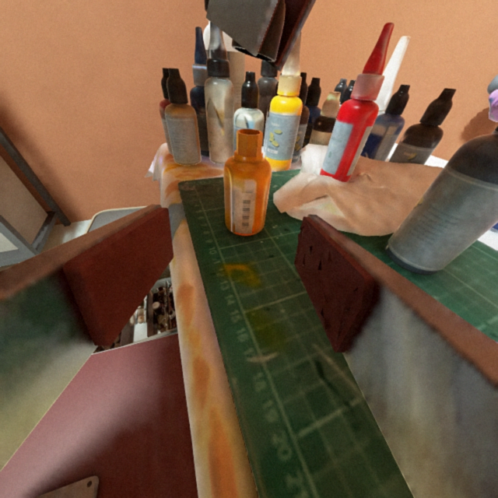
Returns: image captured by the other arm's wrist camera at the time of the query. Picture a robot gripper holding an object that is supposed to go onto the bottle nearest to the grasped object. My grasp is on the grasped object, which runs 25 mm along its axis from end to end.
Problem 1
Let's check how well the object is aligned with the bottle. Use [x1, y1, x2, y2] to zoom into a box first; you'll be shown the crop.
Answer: [160, 20, 310, 170]
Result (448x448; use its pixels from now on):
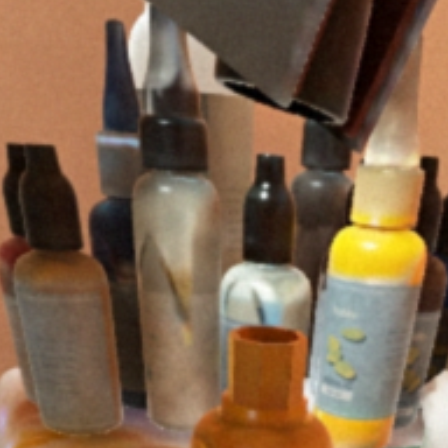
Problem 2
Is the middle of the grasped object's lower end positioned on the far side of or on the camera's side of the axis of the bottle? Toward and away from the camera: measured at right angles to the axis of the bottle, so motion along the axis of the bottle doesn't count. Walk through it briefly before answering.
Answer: Lower end at [280, 102], bottle at [268, 335]
Gap along the axis ≈ 30.2 mm
Pushed straight on, it lands at [267, 343]
Its miss has a component of 8.7 px towards the camera
Scale that way ≈ 1.41 px/mm
Offset = 8.7 / 1.41 = 6.2 mm
So: Camera's side
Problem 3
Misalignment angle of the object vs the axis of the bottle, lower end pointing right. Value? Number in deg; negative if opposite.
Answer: -10
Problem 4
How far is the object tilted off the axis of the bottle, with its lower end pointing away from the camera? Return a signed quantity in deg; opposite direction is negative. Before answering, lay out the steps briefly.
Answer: If it were straight, the object would be seen about 92° from end-on
It's seen about 95° from end-on
Its back end leans 95 - 92 = 3° away from the camera, so its lower end points towards the camera
So: -3
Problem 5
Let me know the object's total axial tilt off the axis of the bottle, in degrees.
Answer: 11 degrees
